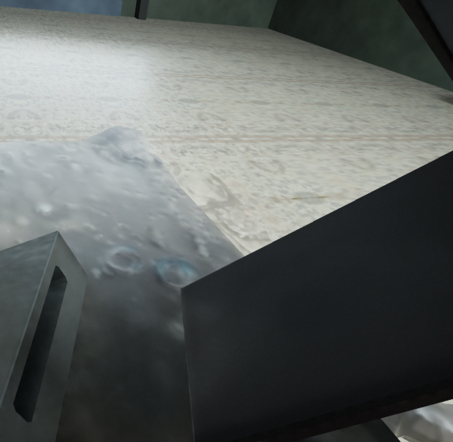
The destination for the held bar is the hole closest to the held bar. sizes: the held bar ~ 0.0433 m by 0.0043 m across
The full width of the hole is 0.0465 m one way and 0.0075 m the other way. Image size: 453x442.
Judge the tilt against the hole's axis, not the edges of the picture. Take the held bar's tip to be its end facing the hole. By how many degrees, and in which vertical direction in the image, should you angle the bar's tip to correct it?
10° up

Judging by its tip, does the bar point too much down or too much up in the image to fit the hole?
down

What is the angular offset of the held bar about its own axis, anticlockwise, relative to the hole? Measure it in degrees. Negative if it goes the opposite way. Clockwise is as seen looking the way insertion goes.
-1

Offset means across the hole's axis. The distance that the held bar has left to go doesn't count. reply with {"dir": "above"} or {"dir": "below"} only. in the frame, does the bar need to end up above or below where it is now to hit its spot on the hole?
{"dir": "above"}

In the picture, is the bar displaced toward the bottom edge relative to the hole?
Yes

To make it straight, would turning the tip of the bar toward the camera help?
Yes

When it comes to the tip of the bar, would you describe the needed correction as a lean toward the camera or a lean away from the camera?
Toward

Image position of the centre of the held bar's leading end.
(188, 360)

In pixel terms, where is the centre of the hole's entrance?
(45, 331)

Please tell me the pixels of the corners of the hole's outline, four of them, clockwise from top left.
(56, 263), (67, 280), (30, 425), (11, 407)

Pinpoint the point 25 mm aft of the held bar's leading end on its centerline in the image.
(295, 317)

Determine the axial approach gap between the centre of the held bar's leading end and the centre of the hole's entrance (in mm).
35.3 mm

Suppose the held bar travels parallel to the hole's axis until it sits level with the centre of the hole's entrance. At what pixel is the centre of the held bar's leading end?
(56, 385)

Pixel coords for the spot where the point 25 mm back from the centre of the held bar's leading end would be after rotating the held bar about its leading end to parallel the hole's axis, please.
(306, 337)
